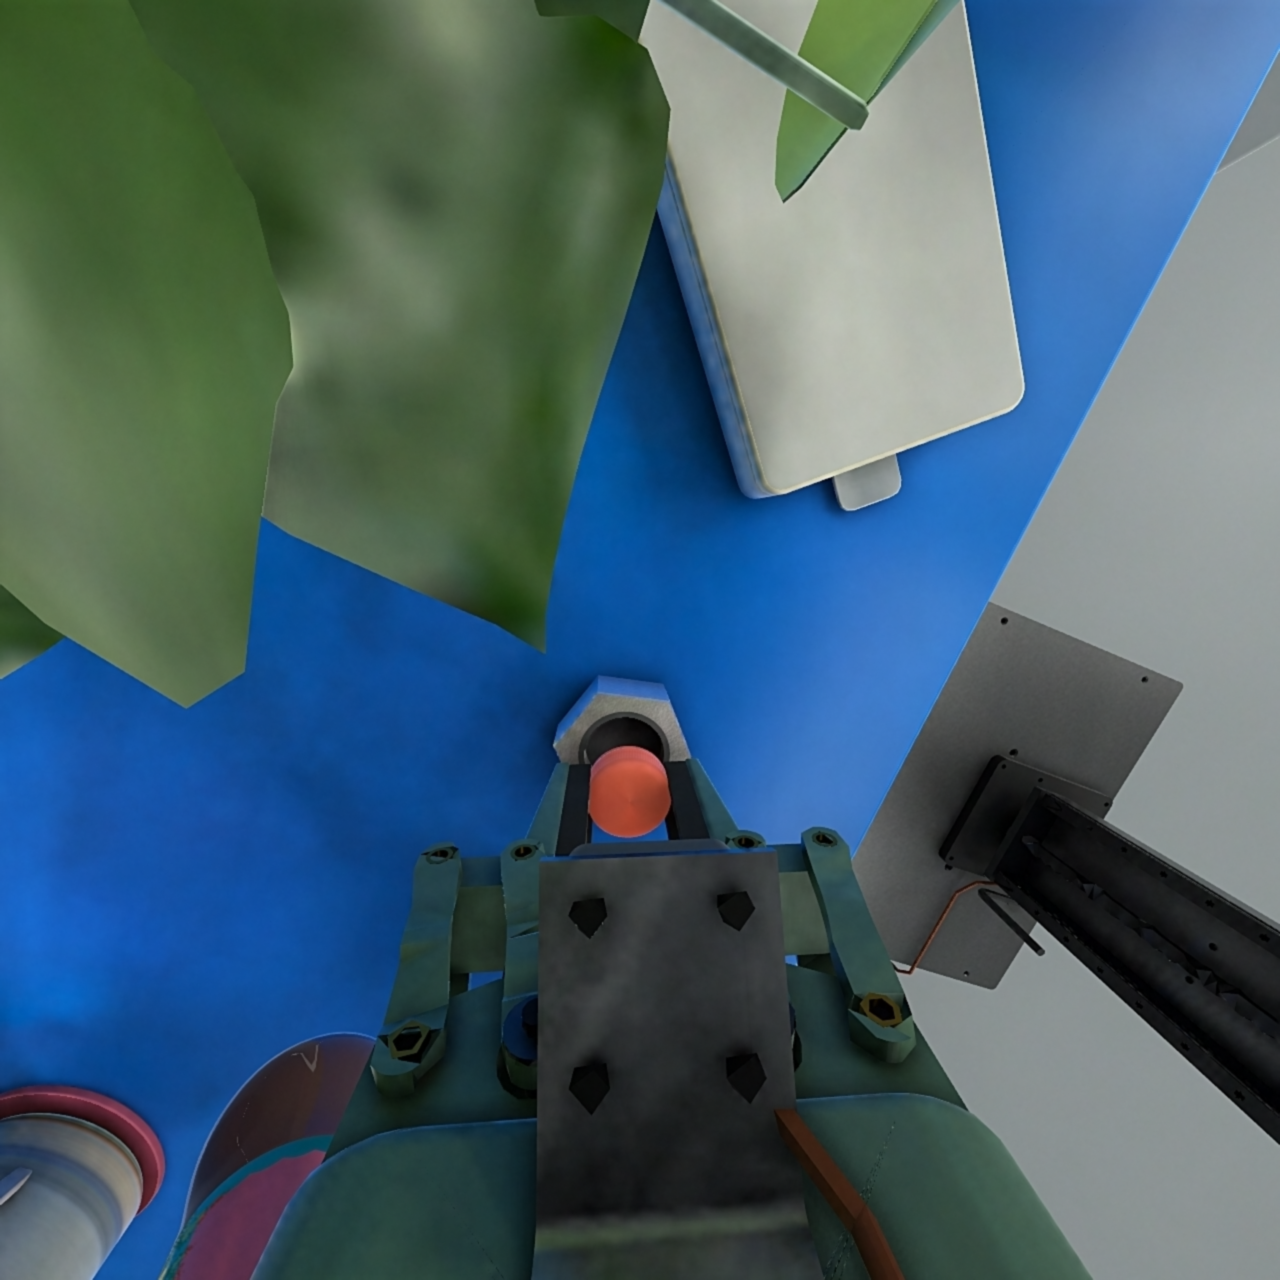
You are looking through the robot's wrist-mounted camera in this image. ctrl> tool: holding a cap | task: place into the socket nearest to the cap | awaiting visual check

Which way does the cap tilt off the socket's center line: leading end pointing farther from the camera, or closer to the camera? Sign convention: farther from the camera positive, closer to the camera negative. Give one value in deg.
1

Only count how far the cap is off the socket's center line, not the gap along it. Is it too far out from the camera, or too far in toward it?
Too far out from the camera, 4.5 mm.

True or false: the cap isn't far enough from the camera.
False

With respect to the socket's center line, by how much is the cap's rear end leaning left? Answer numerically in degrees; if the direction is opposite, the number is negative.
-1
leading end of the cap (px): [627, 780]
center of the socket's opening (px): [624, 754]
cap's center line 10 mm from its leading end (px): [628, 794]
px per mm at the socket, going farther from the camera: 2.5
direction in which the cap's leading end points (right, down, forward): [-0.08, -0.20, 0.98]
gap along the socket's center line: 11.3 mm
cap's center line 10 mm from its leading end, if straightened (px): [628, 795]
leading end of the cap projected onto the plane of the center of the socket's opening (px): [626, 766]
